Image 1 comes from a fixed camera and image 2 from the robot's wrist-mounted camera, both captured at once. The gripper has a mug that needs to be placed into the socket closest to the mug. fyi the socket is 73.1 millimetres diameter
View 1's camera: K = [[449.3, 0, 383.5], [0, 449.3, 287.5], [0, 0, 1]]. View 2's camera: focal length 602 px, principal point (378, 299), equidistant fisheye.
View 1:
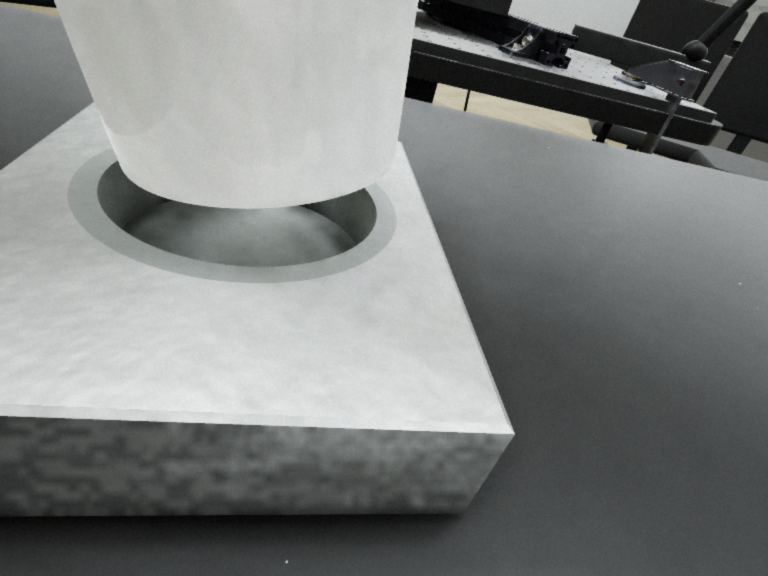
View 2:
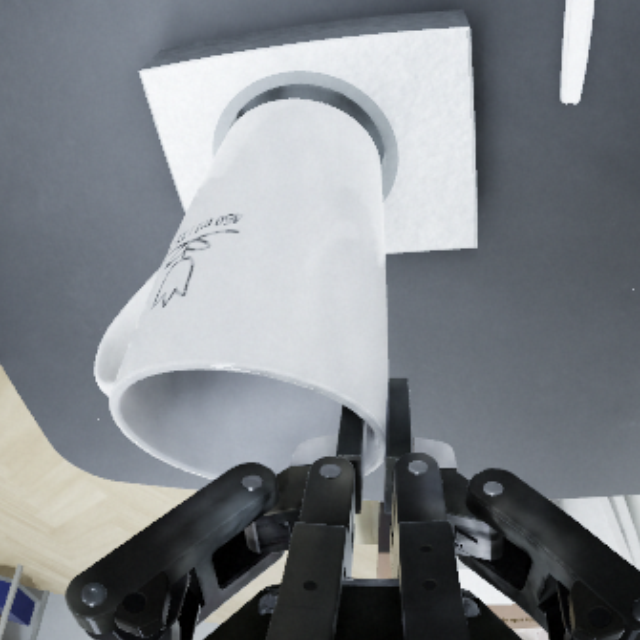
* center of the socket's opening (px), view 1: (249, 190)
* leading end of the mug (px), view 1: (266, 153)
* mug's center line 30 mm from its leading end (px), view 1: (252, 22)
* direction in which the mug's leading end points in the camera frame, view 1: [-0.05, 0.81, 0.59]
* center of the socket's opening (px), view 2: (303, 159)
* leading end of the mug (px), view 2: (300, 164)
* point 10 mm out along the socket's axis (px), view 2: (300, 169)
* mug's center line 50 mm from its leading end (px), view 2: (283, 248)
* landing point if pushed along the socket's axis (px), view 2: (304, 151)
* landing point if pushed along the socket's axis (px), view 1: (263, 194)

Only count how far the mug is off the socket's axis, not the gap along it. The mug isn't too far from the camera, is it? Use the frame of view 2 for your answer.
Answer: No, it isn't.

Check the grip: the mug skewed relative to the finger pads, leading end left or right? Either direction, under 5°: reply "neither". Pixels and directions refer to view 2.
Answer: neither

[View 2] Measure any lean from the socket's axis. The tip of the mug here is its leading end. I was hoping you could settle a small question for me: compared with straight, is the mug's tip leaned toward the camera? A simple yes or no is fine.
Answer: Yes

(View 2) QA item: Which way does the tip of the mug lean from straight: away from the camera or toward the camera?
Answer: The tip leans 9° toward the camera.
